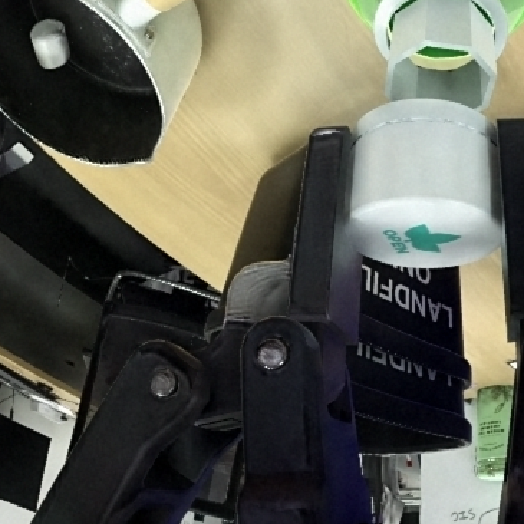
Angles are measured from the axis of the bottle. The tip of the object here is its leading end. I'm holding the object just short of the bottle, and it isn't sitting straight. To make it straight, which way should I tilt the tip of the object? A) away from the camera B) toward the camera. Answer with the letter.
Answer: A
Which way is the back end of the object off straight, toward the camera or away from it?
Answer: Away from the camera, by 7°.
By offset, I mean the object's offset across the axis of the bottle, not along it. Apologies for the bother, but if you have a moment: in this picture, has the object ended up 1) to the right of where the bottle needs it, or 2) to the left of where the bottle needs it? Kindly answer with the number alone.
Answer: 2
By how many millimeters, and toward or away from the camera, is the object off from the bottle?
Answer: 3 mm away from the camera.
